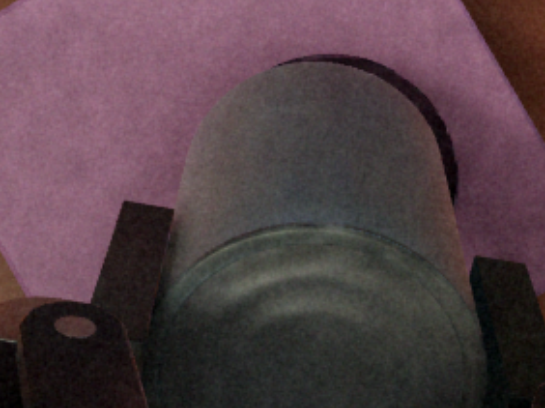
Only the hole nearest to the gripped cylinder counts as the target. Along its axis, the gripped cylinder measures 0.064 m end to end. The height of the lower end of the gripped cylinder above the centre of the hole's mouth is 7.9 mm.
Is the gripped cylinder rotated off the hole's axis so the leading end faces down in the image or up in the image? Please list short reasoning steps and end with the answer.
Leading end at (313, 183)
50 mm back along its center line: (312, 331)
If it were straight, that would be at (284, 202)
The difference has a component of 131.2 px down in the image
At about 7.65 px/mm, that's 131.2 / 7.65 = 17.2 mm
Its tail end leans asin(17.2 / 50) = 20° that way, so its leading end points up in the image
Final answer: up
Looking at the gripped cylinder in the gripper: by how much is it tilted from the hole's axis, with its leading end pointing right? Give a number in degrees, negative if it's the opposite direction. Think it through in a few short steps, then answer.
Leading end at (313, 183)
50 mm back along its center line: (312, 331)
If it were straight, that would be at (284, 202)
The difference has a component of 25.6 px right
At about 7.65 px/mm, that's 25.6 / 7.65 = 3.3 mm
Its tail end leans asin(3.3 / 50) = 4° that way, so its leading end points left
Final answer: -4
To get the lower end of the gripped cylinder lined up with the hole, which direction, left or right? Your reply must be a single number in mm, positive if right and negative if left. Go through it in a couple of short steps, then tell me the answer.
Leading end at (313, 183), hole at (328, 182)
Gap along the axis ≈ 7.9 mm
Pushed straight in, it lands at (316, 181)
Its miss has a component of 12.0 px left
Scale that way ≈ 5.86 px/mm
Offset = 12.0 / 5.86 = 2.0 mm
Final answer: 2.0
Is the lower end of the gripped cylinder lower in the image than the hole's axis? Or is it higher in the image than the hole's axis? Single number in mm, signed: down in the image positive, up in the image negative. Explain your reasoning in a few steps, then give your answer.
Leading end at (313, 183), hole at (328, 182)
Gap along the axis ≈ 7.9 mm
Pushed straight in, it lands at (316, 181)
Its miss has a component of 1.0 px up in the image
Scale that way ≈ 5.86 px/mm
Offset = 1.0 / 5.86 = 0.2 mm
Final answer: -0.2
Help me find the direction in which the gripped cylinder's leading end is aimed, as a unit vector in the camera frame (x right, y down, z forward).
[0.05, -0.38, 0.92]
